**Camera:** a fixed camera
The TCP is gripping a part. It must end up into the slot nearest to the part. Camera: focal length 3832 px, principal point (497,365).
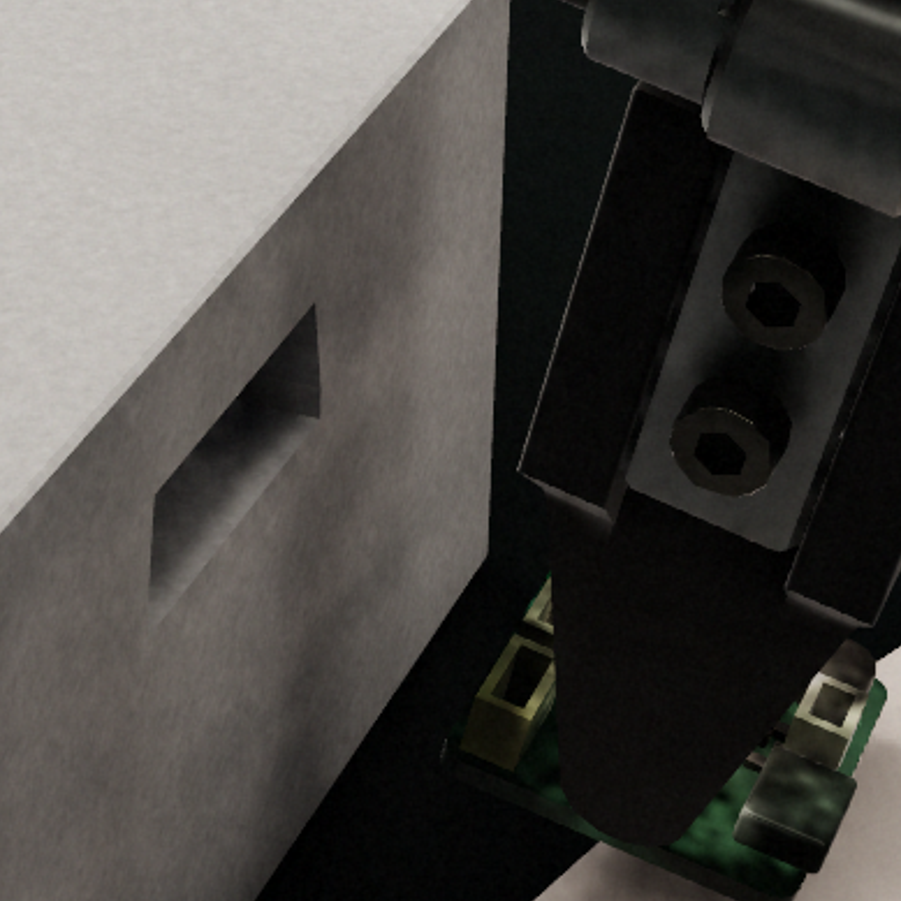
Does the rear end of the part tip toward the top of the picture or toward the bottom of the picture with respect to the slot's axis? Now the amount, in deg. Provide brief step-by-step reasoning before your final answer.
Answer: Leading end at (510,627)
20 mm back along its center line: (806,754)
If it were straight, that would be at (818,700)
The difference has a component of 57.1 px toward the bottom of the picture
At about 16.36 px/mm, that's 57.1 / 16.36 = 3.5 mm
Its rear end leans asin(3.5 / 20) = 10° that way, so its leading end points toward the top of the picture
Answer: down, 10°

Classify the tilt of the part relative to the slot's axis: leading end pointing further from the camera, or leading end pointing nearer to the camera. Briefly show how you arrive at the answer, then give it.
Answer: If it were straight, the part would be seen about 75° from end-on
It's seen about 83° from end-on
Its rear end leans 83 - 75 = 8° further from the camera, so its leading end points nearer to the camera
Answer: nearer

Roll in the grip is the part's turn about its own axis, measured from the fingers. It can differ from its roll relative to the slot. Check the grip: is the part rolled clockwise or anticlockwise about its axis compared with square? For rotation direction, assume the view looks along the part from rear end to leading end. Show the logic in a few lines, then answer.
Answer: Across its leading end, its midline runs from (499,660) to (520,593)
Square in the fingers, that would run from (500,657) to (519,596)
So it's rolled about 7° clockwise
Answer: clockwise

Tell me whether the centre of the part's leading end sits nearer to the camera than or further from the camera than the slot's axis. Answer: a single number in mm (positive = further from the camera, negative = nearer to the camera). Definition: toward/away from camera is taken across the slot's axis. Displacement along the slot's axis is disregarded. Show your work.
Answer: Leading end at (510,627), slot at (238,459)
Gap along the axis ≈ 21.4 mm
Pushed straight in, it lands at (195,553)
Its miss has a component of 20.1 px nearer to the camera
Scale that way ≈ 5.23 px/mm
Offset = 20.1 / 5.23 = 3.8 mm
Answer: -3.8
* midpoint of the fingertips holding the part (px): (677,709)
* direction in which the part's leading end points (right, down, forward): [-0.91, -0.38, 0.15]
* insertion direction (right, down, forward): [-0.94, -0.20, 0.28]
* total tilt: 13°
